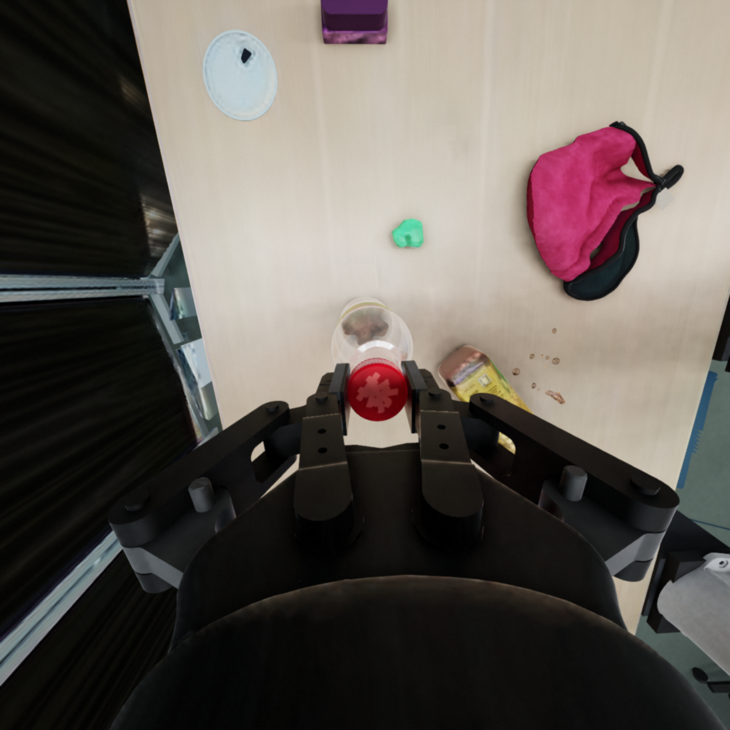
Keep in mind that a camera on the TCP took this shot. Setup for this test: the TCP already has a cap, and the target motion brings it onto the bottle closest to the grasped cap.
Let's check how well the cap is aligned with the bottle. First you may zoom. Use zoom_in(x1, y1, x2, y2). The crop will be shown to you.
zoom_in(320, 310, 440, 430)
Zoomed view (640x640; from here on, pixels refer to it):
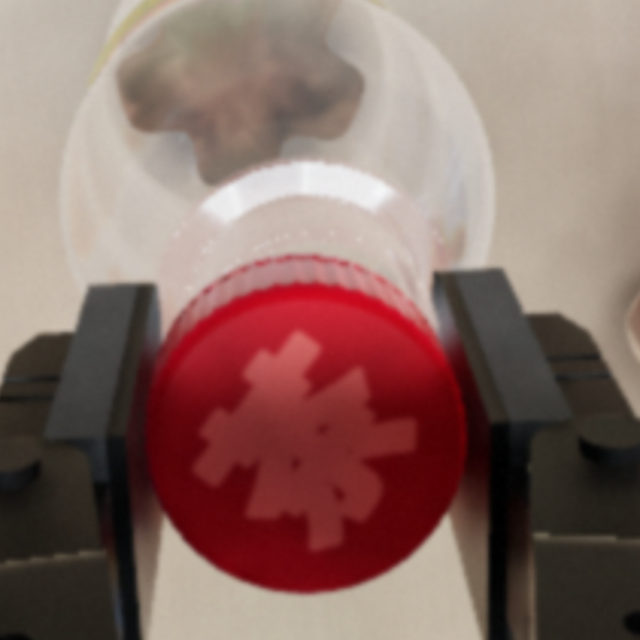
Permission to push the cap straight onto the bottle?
No. Tilt the cap's tail end 6° away from the camera, pivoting on its leading end. Shift the cap 2.5 mm right and 3.9 mm towards the camera. Then push it straight on.
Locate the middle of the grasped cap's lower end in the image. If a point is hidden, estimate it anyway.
(300, 399)
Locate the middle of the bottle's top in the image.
(315, 350)
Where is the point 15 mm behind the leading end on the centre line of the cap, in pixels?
(304, 443)
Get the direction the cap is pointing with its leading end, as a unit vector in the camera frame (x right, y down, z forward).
[0.01, -0.19, 0.98]
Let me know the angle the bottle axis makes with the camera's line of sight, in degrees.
19°
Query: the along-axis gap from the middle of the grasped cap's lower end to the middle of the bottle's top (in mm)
2.3 mm
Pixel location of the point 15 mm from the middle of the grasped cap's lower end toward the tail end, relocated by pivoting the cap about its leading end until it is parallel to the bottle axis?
(311, 457)
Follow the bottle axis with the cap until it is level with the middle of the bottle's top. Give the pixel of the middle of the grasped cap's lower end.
(298, 391)
